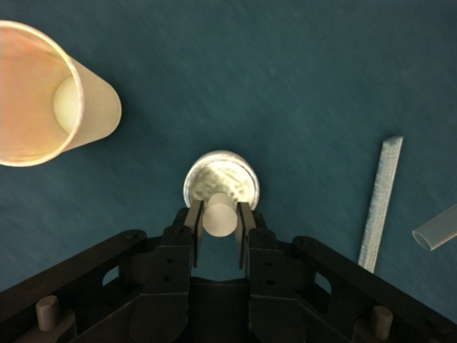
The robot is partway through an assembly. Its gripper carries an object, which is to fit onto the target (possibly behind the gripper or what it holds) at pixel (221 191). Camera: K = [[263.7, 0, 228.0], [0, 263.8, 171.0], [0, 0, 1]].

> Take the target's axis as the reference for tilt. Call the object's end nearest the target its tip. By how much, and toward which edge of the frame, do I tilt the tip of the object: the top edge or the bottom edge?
7.0° toward the bottom edge
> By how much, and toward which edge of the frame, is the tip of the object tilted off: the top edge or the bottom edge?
7.0° toward the top edge
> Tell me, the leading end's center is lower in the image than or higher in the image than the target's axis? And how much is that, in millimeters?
Higher, 0.2 mm
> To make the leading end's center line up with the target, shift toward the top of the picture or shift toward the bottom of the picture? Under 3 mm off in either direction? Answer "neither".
neither
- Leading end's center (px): x=220, y=203
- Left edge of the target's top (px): x=187, y=192
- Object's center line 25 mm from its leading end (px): x=219, y=220
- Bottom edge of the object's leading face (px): x=220, y=213
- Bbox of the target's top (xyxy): [187, 157, 255, 224]
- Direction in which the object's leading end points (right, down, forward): [-0.02, -0.28, 0.96]
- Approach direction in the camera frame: [-0.04, -0.16, 0.99]
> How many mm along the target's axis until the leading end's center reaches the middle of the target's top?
Hard to tell when looking along the axis: roughly 13 to 35 mm. A look from the side would settle it.
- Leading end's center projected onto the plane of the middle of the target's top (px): x=219, y=191
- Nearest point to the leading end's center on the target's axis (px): x=222, y=203
